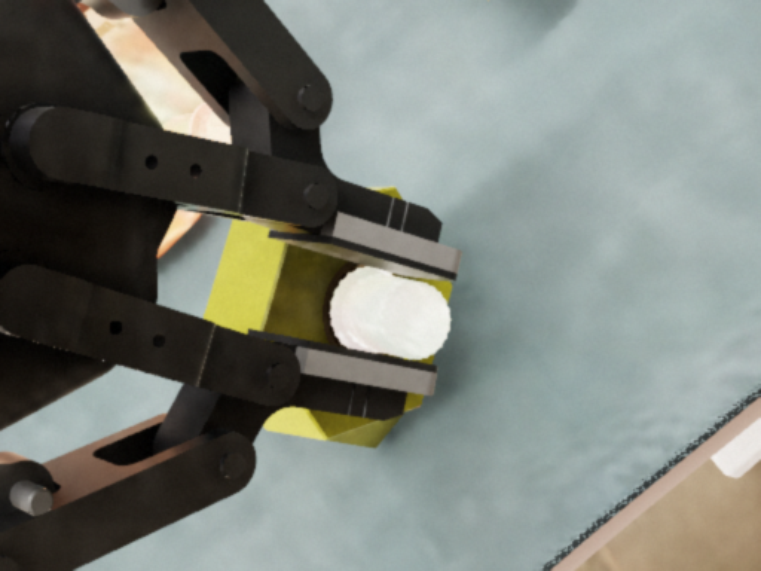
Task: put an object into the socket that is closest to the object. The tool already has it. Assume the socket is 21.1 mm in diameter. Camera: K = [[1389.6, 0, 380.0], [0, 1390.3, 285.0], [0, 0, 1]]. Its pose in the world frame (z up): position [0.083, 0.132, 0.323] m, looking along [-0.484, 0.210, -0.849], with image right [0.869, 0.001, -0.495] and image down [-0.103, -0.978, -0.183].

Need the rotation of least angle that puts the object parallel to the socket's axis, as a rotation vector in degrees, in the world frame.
[1, 11, 4]

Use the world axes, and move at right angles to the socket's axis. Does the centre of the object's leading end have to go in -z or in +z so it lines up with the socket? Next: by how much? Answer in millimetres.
3 mm -z

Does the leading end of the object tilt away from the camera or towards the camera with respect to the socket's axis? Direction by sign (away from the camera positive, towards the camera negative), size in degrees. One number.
+11

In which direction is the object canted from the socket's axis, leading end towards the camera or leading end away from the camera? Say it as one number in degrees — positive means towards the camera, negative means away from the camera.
-11

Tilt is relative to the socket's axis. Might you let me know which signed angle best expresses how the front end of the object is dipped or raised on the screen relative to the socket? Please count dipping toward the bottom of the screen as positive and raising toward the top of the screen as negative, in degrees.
-3°

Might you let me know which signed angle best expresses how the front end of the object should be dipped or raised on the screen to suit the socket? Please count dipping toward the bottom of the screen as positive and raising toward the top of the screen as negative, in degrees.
+3°

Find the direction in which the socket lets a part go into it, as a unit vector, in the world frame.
[-0.94, 0.18, -0.27]

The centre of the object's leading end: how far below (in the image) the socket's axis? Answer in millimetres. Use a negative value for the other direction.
0

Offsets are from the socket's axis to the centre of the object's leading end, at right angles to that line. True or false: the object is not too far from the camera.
True

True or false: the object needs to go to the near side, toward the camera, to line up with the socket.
False
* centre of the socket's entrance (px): (362, 311)
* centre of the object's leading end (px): (365, 309)
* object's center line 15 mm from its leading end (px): (401, 315)
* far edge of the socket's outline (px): (396, 313)
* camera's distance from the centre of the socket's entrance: 31.8 cm
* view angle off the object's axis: 32°
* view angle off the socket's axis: 43°
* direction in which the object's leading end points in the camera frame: [-0.53, -0.07, 0.85]
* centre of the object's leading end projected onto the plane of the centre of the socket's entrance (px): (352, 308)
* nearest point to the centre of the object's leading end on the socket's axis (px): (375, 312)
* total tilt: 11°
